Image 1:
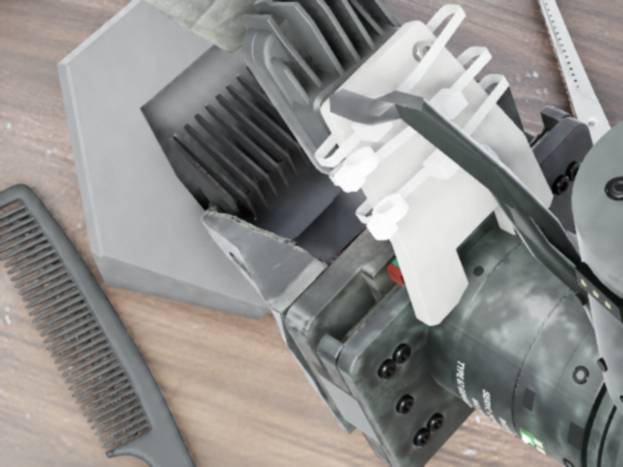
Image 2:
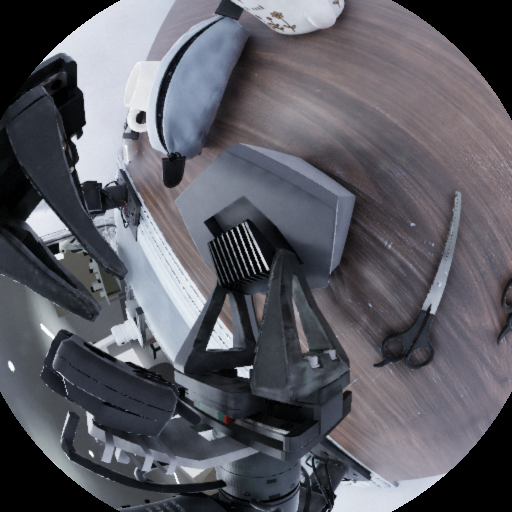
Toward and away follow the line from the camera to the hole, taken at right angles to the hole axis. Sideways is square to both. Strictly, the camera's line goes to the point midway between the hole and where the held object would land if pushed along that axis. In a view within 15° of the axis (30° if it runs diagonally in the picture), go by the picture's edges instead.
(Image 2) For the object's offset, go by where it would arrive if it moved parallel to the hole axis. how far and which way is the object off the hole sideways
8 mm right

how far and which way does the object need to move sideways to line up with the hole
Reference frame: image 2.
8 mm left

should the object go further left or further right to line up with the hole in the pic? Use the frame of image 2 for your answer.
further left

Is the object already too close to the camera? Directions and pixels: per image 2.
No

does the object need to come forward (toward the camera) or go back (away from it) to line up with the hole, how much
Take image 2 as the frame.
forward, 7 mm

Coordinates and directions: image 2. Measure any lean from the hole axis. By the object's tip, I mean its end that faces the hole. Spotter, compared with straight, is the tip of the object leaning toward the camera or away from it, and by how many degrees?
Away from the camera, 6°
